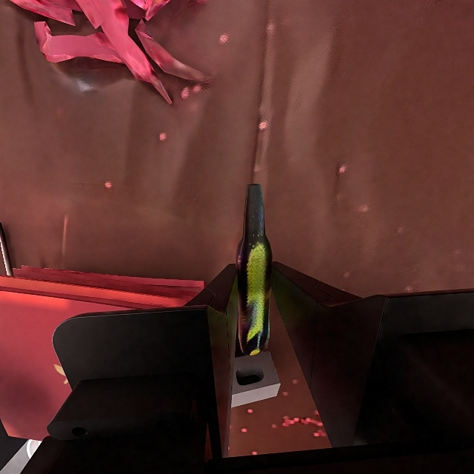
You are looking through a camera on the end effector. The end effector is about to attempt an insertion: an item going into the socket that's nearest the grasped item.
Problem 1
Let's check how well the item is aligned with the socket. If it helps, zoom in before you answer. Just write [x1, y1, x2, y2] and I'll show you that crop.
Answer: [190, 270, 350, 430]
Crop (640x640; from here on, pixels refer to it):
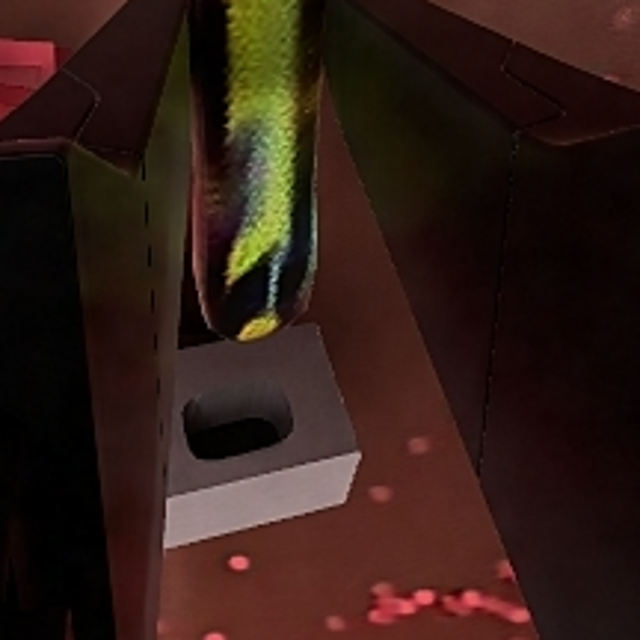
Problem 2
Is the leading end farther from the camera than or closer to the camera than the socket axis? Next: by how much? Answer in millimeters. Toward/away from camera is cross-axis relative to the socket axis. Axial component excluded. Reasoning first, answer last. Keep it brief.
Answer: Leading end at (254, 325), socket at (237, 418)
Gap along the axis ≈ 33.6 mm
Pushed straight in, it lands at (240, 420)
Its miss has a component of 1.4 px closer to the camera
Scale that way ≈ 5.78 px/mm
Offset = 1.4 / 5.78 = 0.2 mm
Answer: 0.2 mm closer
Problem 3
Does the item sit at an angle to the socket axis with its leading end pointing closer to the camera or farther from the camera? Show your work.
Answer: Leading end at (254, 325)
50 mm back along its center line: (255, 96)
If it were straight, that would be at (284, 126)
The difference has a component of 26.7 px farther from the camera
At about 5.66 px/mm, that's 26.7 / 5.66 = 4.7 mm
Its rear end leans asin(4.7 / 50) = 5° that way, so its leading end points closer to the camera
Answer: closer
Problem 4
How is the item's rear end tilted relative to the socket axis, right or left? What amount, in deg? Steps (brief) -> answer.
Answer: Leading end at (254, 325)
50 mm back along its center line: (255, 96)
If it were straight, that would be at (284, 126)
The difference has a component of 33.6 px left
At about 7.34 px/mm, that's 33.6 / 7.34 = 4.6 mm
Its rear end leans asin(4.6 / 50) = 5° that way, so its leading end points right
Answer: 5° left
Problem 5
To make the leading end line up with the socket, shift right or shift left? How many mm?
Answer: 0.5 mm left
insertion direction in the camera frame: [-0.04, 0.85, 0.53]
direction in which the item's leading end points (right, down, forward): [0.03, 0.90, 0.43]
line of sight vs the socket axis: 23°
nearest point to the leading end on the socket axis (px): (251, 323)
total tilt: 8°
